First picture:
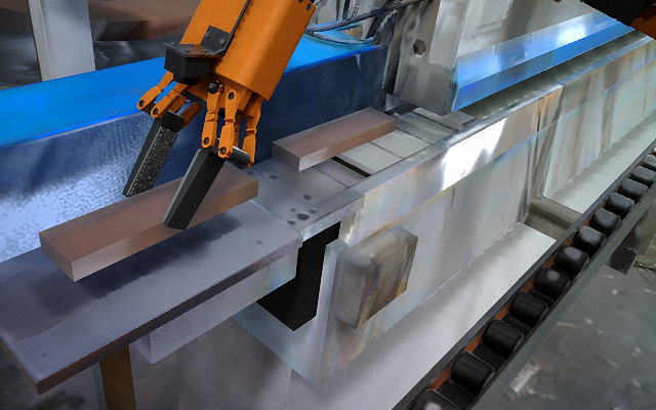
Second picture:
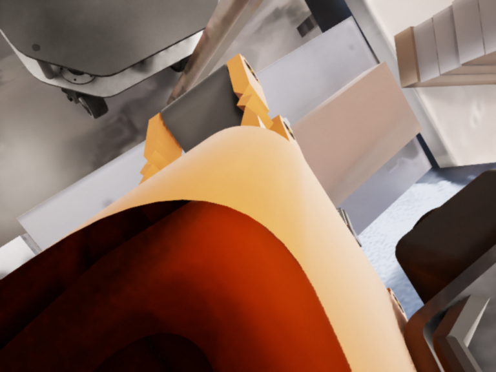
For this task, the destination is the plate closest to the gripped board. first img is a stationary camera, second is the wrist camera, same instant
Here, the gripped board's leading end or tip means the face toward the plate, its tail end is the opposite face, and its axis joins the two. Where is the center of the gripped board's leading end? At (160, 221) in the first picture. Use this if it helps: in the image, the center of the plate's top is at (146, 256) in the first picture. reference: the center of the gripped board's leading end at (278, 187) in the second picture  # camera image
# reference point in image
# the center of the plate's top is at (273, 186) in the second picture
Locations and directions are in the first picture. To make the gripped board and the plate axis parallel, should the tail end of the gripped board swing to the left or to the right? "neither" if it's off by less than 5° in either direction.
neither
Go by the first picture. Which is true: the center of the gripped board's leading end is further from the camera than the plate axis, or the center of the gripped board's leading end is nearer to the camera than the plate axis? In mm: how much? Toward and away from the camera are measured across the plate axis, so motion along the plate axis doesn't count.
1.3 mm further
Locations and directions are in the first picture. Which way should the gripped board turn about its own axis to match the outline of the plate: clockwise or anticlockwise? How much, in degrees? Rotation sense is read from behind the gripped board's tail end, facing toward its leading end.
1° clockwise
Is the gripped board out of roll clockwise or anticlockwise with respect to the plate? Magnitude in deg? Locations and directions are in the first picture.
1° anticlockwise
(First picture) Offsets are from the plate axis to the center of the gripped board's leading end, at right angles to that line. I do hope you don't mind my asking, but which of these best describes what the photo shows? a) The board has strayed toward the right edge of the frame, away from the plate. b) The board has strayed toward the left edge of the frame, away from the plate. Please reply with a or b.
a
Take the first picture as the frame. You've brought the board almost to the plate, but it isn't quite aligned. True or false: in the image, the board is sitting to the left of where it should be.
False
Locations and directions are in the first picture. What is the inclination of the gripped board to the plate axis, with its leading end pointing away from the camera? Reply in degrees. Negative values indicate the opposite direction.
0
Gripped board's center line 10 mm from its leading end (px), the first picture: (160, 210)
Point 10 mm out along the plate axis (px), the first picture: (145, 246)
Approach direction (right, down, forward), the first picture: [-0.11, 0.83, 0.55]
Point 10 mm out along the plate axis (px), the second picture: (280, 185)
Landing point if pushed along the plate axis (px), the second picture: (254, 189)
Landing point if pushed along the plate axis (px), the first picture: (162, 253)
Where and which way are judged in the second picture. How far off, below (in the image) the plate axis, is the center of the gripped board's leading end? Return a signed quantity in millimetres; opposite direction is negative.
0.9
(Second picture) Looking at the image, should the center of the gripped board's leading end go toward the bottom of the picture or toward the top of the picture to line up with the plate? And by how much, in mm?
0.9 mm up
